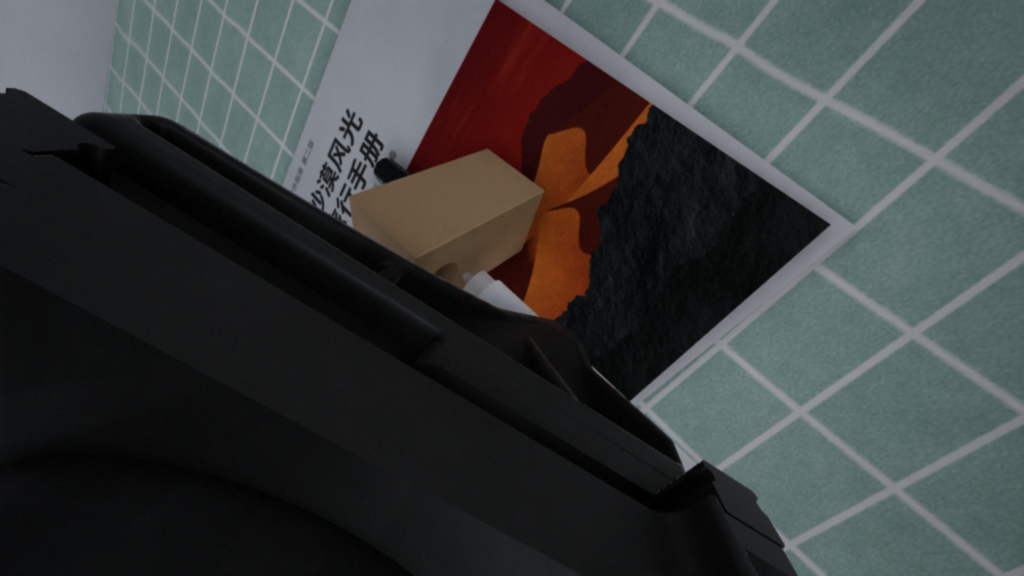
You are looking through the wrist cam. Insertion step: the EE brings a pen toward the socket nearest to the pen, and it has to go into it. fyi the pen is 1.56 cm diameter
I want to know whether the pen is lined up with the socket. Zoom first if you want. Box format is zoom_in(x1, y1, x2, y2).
zoom_in(390, 200, 520, 330)
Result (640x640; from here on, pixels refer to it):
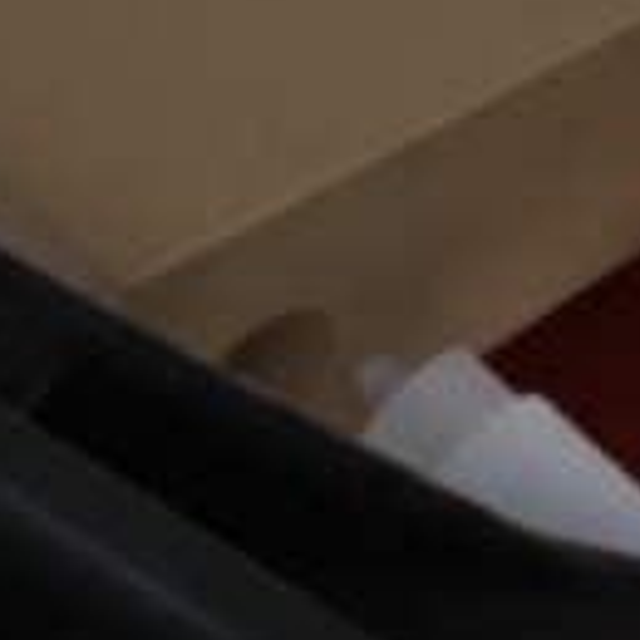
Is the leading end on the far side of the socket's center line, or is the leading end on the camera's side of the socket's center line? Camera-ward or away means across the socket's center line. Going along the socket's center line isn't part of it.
far side
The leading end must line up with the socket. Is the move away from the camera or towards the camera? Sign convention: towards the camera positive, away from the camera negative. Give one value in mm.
4.0
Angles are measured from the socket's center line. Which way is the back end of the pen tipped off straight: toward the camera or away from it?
The back end is tipped away from the camera.
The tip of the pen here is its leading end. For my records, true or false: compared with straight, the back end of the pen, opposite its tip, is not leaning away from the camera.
False
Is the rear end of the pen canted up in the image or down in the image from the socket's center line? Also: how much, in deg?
down, 1.2 deg
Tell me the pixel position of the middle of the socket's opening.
[257, 389]
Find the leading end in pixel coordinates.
[362, 359]
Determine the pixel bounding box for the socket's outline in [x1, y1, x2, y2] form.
[176, 308, 333, 467]
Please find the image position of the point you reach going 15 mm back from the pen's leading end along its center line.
[490, 481]
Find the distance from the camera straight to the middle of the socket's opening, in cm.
14.1 cm
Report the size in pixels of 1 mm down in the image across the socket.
12.5
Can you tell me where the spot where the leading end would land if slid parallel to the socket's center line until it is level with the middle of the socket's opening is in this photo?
[336, 336]
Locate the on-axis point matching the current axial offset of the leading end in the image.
[283, 414]
